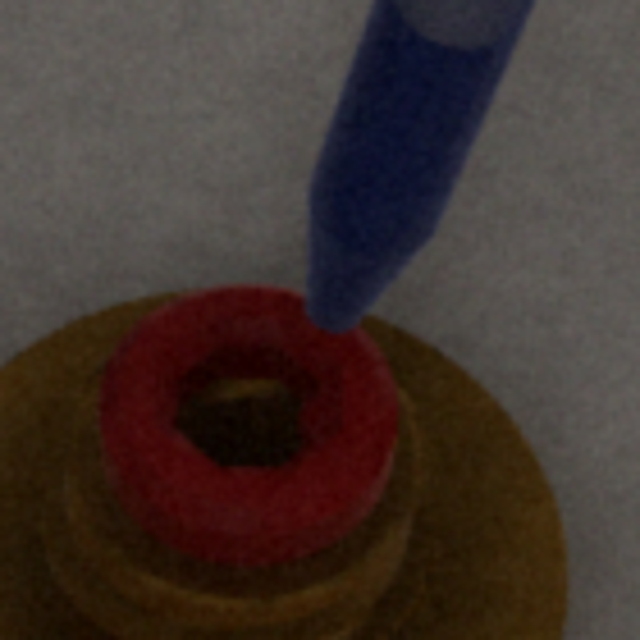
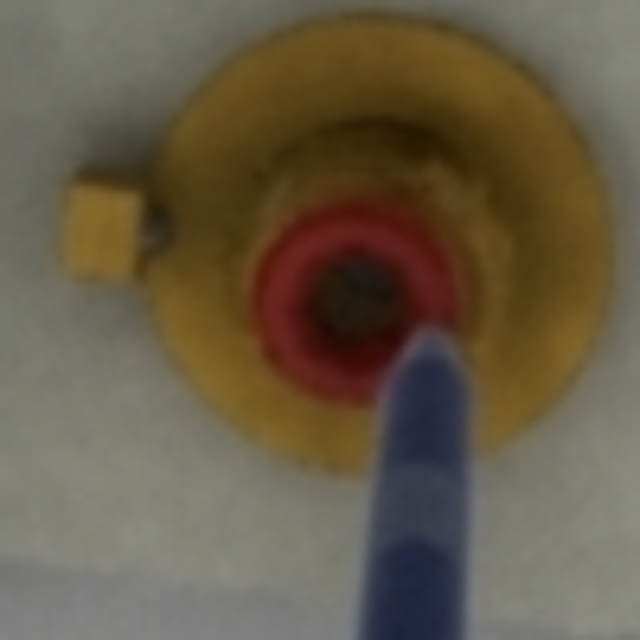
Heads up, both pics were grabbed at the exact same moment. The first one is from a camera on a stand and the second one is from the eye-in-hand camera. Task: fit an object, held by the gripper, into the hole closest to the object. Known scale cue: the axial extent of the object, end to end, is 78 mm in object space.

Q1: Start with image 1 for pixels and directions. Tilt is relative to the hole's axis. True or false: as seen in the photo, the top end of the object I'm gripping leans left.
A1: False

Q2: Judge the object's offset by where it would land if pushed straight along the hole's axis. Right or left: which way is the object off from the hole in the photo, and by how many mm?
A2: Right, 4 mm

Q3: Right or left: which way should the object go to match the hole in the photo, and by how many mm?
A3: Left, 4 mm

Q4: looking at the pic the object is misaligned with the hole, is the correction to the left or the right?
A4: to the left

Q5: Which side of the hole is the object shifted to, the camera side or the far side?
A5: The far side, 6 mm.
